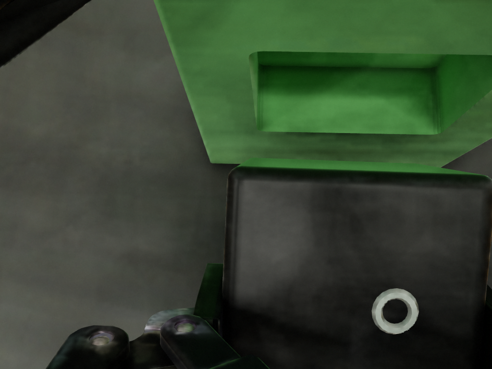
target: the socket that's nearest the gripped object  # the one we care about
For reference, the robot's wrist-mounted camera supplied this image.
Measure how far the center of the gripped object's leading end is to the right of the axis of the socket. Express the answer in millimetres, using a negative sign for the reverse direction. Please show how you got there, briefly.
Leading end at (345, 164), socket at (364, 101)
Gap along the axis ≈ 20.8 mm
Pushed straight in, it lands at (344, 106)
Its miss has a component of 19.4 px left
Scale that way ≈ 2.98 px/mm
Offset = 19.4 / 2.98 = 6.5 mm
Answer: -6.5
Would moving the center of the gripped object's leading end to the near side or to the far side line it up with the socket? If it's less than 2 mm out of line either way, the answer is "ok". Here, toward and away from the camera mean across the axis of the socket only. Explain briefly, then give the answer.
Leading end at (345, 164), socket at (364, 101)
Gap along the axis ≈ 20.8 mm
Pushed straight in, it lands at (344, 106)
Its miss has a component of 3.7 px to the far side
Scale that way ≈ 1.0 px/mm
Offset = 3.7 / 1.0 = 3.7 mm
Answer: Near side
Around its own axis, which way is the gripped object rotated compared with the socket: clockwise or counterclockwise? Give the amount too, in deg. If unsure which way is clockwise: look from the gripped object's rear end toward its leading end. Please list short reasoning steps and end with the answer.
Across its leading end, its midline runs from (236, 160) to (455, 168)
Matched to the socket, that would run from (236, 160) to (455, 168)
So it's rolled about 0°
Answer: 0°
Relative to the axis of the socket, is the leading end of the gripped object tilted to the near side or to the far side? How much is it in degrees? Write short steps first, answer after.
If it were straight, the gripped object would be seen about 77° from end-on
It's seen about 93° from end-on
Its rear end leans 93 - 77 = 16° to the far side, so its leading end points to the near side
Answer: 16° to the near side
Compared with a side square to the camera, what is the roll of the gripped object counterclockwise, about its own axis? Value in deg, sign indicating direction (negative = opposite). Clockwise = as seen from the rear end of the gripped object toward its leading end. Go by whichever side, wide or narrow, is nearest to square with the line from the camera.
-10
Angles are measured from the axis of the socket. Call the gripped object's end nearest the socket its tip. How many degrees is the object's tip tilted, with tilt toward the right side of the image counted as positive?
4°
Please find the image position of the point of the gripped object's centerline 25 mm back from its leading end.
(341, 236)
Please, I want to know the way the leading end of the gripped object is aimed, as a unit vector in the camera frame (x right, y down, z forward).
[0.04, -1.00, -0.09]
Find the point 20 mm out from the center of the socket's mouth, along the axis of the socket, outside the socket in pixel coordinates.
(365, 159)
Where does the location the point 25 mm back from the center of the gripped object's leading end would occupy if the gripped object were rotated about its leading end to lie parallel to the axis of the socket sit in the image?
(346, 237)
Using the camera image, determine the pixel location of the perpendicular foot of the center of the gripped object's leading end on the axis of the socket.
(365, 161)
